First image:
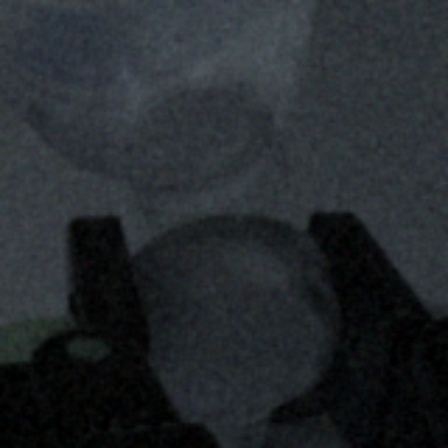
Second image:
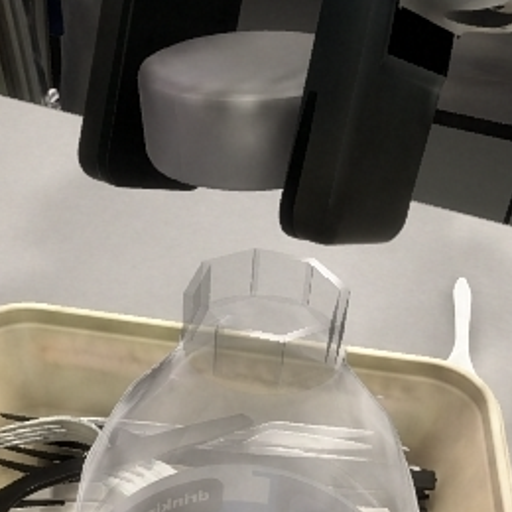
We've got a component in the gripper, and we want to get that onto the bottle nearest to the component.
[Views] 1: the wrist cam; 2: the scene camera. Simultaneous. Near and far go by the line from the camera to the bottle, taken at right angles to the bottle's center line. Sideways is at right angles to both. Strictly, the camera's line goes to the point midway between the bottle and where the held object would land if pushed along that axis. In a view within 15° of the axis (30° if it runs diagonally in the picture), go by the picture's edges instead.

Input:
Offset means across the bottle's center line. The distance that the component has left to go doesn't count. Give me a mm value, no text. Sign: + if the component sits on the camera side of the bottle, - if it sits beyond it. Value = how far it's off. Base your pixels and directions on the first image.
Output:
2.9

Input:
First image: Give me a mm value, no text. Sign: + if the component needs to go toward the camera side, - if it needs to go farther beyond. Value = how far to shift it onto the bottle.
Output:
-2.9

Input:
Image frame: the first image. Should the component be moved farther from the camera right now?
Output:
Yes

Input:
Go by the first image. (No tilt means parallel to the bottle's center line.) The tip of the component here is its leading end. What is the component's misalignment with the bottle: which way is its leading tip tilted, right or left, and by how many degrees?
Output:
Right, 7 degrees

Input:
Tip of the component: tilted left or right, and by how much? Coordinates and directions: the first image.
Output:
Right by 7°

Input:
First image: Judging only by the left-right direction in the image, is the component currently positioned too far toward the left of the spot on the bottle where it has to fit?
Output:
Yes

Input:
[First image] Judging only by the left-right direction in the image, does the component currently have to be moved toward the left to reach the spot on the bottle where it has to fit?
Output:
No
